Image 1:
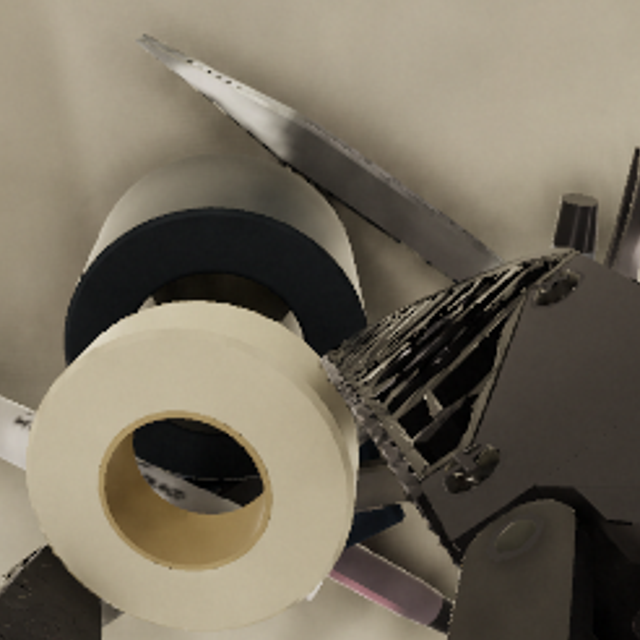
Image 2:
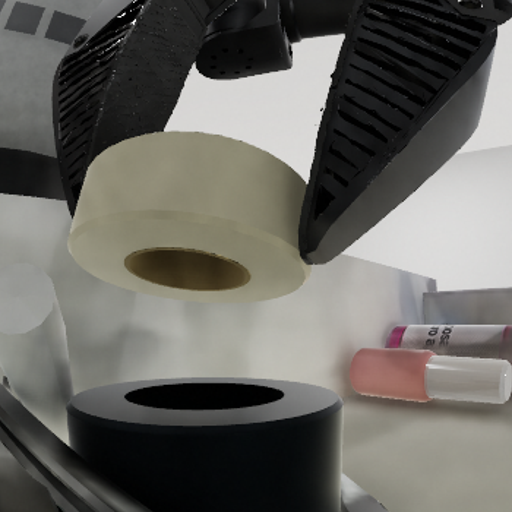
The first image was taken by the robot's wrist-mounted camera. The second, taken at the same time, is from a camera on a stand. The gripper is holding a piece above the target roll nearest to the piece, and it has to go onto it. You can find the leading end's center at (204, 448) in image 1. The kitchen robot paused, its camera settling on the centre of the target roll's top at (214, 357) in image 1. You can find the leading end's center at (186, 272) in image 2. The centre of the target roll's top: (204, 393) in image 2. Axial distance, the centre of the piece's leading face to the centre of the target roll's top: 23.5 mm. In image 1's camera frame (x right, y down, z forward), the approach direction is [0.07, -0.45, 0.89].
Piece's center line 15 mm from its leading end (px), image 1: (185, 490)
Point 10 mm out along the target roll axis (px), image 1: (211, 385)
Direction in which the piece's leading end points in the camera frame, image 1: [0.19, -0.28, 0.94]
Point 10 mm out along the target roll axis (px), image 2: (203, 342)
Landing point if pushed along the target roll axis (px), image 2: (187, 394)
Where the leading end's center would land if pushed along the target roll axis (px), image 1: (212, 374)
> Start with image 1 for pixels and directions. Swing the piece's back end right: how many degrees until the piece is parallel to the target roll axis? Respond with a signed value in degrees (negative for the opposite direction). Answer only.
8
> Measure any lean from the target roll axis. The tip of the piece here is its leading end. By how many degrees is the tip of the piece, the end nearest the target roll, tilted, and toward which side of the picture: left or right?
8° to the right
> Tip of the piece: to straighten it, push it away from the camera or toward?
Toward
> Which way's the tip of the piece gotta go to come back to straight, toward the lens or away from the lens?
Toward
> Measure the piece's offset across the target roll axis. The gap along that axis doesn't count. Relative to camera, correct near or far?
Near
